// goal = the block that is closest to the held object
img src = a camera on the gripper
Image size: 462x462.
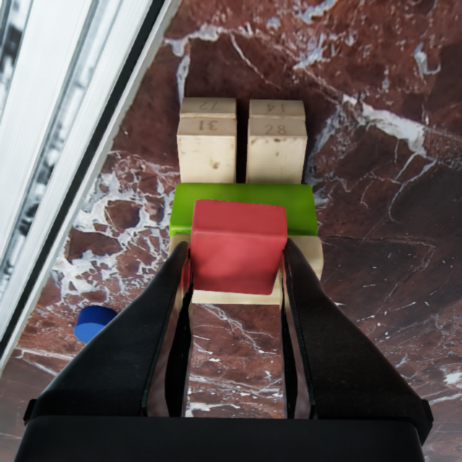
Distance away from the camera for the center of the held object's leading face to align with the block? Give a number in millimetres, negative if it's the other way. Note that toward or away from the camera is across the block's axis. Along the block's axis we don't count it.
30.0

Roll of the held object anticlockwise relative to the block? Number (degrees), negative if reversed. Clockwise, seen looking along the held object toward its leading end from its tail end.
-6

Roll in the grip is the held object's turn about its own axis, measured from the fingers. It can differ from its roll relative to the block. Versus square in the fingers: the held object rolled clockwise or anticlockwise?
clockwise

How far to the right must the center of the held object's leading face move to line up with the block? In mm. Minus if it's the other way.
3.7

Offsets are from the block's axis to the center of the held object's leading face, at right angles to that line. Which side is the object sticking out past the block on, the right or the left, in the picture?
left
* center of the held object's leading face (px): (235, 233)
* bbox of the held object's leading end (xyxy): [191, 197, 286, 264]
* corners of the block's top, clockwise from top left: (166, 260), (325, 261), (315, 306), (174, 304)
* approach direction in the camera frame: [0.02, -0.71, 0.71]
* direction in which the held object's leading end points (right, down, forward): [0.02, -0.72, 0.70]
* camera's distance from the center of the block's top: 18.0 cm

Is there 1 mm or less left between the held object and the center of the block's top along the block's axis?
yes
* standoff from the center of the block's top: 0.8 mm
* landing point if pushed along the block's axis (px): (235, 231)
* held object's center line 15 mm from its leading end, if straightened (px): (235, 265)
